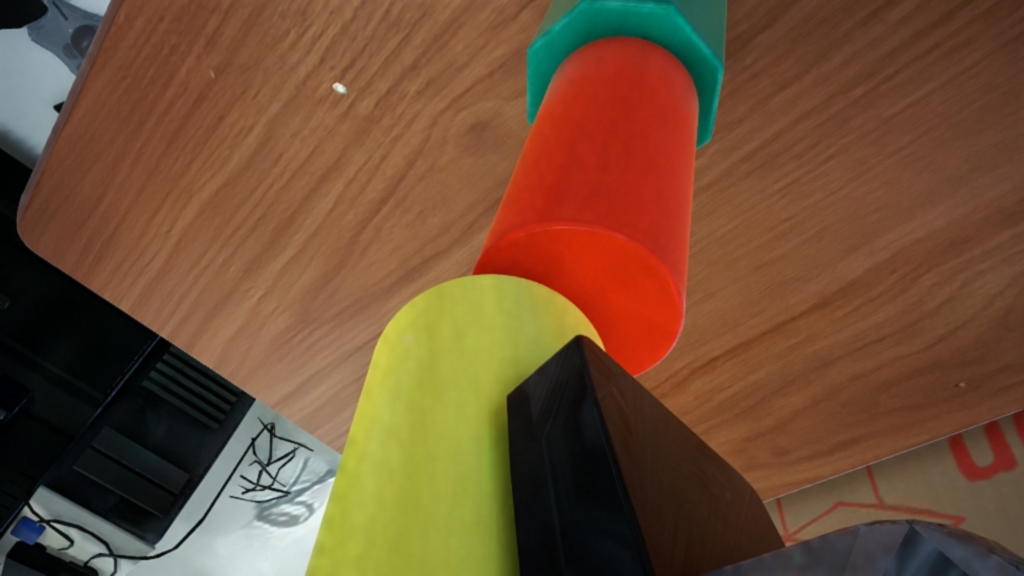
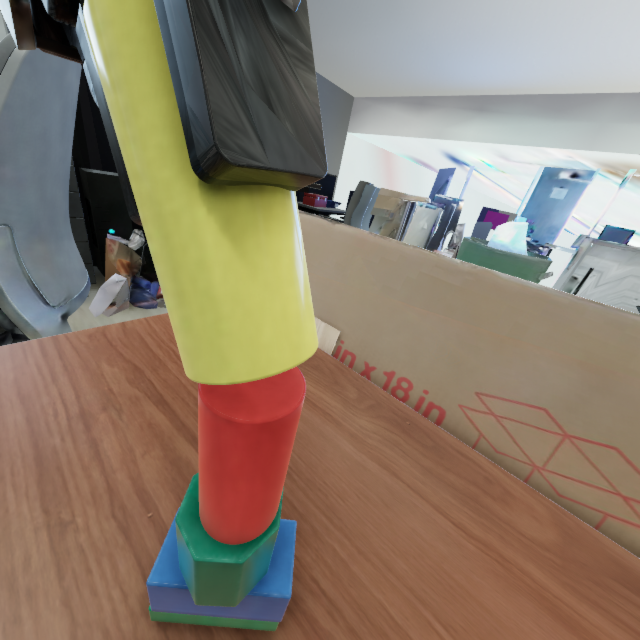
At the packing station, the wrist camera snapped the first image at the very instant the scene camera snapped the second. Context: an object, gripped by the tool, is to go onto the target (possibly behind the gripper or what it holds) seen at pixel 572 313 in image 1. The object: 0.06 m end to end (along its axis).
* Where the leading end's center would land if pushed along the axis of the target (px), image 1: (514, 307)
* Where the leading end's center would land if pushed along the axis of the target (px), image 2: (250, 400)
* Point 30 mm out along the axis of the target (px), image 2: (266, 280)
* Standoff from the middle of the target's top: 14.4 mm
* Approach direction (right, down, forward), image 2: [-0.20, 0.87, 0.45]
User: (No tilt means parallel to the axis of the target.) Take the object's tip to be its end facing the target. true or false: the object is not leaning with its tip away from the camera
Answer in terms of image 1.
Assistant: false
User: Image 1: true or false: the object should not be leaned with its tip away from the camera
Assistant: true
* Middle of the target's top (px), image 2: (255, 379)
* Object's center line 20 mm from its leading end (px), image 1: (492, 481)
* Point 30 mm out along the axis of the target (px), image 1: (530, 497)
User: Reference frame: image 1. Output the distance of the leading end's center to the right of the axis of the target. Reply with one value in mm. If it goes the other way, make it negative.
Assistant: -8.0
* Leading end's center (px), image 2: (255, 355)
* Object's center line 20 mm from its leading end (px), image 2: (238, 268)
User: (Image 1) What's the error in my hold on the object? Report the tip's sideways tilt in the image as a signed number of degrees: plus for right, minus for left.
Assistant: -10.3°
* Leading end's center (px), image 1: (490, 382)
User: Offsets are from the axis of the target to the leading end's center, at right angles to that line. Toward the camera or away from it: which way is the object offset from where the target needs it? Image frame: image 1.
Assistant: Away
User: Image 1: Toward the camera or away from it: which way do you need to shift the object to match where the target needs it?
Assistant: Toward
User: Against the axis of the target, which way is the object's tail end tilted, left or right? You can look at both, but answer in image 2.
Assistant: Left
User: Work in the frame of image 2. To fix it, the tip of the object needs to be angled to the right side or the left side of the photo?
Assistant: It needs to be angled to the left side.
